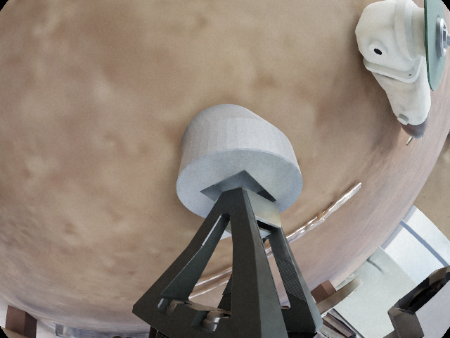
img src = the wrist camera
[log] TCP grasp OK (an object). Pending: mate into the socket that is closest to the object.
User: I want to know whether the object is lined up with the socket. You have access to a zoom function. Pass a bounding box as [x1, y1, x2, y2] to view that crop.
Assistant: [140, 130, 290, 280]
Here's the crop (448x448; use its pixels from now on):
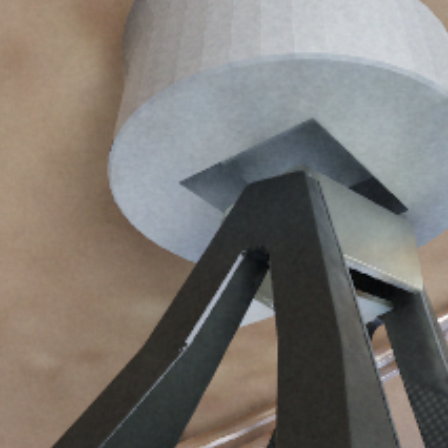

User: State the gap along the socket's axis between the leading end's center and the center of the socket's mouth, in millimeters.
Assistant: 1 mm

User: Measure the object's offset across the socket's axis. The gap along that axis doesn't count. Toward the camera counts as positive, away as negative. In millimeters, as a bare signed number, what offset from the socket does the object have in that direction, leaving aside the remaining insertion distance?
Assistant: -5

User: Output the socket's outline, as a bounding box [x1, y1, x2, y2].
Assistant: [177, 117, 409, 254]

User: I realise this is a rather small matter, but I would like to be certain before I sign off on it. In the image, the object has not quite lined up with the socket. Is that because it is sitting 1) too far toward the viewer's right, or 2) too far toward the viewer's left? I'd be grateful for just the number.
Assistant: 1

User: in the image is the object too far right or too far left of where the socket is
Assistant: too far right

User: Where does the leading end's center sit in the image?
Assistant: [318, 214]

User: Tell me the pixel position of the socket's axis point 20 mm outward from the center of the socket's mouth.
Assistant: [302, 288]

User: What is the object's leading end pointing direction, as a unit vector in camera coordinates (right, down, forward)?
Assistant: [0.02, -0.76, 0.65]

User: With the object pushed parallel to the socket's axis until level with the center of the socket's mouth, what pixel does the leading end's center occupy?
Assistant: [318, 211]

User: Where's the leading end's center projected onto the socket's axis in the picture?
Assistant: [299, 200]

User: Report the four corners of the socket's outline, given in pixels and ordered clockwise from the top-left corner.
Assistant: [177, 182], [312, 117], [409, 210], [289, 254]

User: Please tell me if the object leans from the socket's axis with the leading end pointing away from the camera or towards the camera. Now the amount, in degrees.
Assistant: Towards, 1°

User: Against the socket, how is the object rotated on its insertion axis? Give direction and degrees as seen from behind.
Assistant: Anticlockwise 11°

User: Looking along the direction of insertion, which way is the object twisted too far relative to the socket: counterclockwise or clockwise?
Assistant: counterclockwise

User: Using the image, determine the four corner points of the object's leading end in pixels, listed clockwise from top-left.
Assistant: [222, 209], [305, 158], [409, 216], [327, 256]
